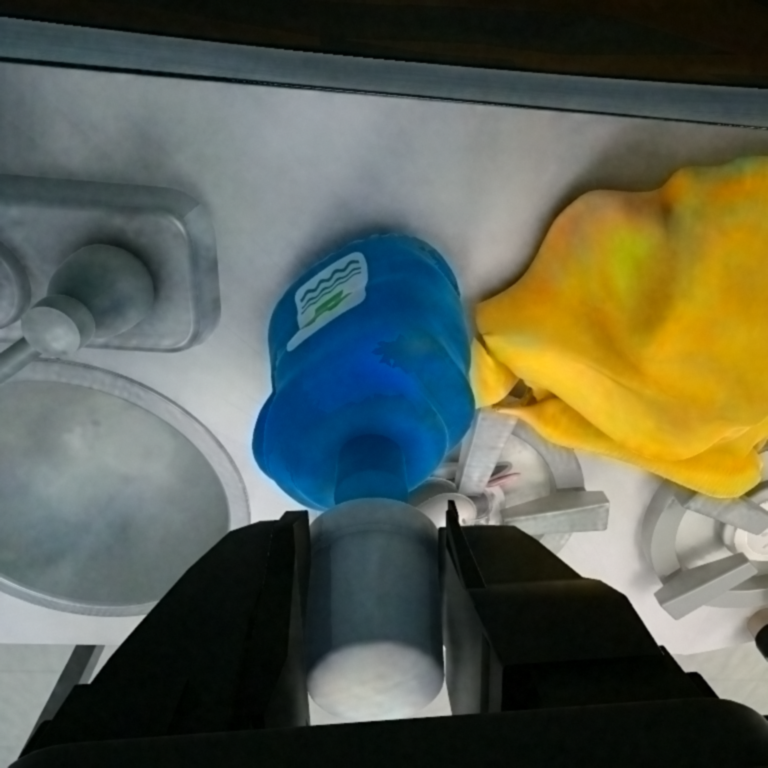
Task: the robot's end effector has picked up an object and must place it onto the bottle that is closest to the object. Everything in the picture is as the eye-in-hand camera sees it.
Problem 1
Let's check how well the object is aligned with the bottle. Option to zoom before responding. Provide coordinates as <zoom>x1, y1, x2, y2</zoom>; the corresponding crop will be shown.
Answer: <zoom>140, 380, 490, 730</zoom>
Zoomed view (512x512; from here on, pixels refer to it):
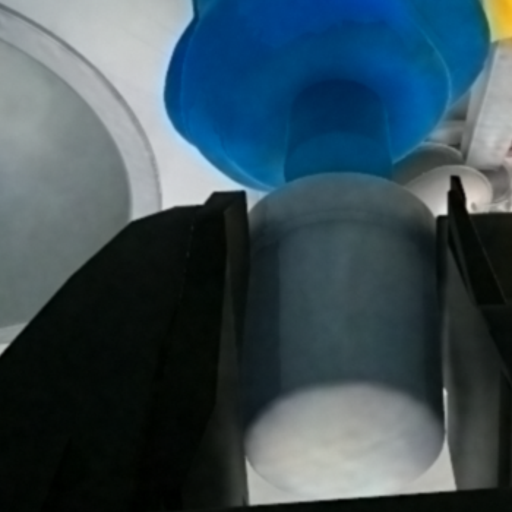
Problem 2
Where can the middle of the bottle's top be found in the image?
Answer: (338, 174)
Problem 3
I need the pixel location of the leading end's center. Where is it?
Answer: (338, 249)
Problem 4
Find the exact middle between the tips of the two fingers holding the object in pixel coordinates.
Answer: (338, 261)
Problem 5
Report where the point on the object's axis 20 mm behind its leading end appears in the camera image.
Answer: (343, 406)
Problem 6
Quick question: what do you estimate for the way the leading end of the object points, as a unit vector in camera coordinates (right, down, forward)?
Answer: [-0.04, -0.48, 0.88]
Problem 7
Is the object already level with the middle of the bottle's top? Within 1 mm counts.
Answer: No
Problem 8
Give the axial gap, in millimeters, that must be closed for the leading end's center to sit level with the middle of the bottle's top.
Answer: 16.1 mm
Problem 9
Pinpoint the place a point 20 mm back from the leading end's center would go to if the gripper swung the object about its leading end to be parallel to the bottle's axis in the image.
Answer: (342, 408)
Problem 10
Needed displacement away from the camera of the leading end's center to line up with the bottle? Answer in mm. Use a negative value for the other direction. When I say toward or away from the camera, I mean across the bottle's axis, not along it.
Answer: 2.7
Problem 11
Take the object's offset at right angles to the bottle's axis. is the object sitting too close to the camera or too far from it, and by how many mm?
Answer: too close to the camera, 2.7 mm
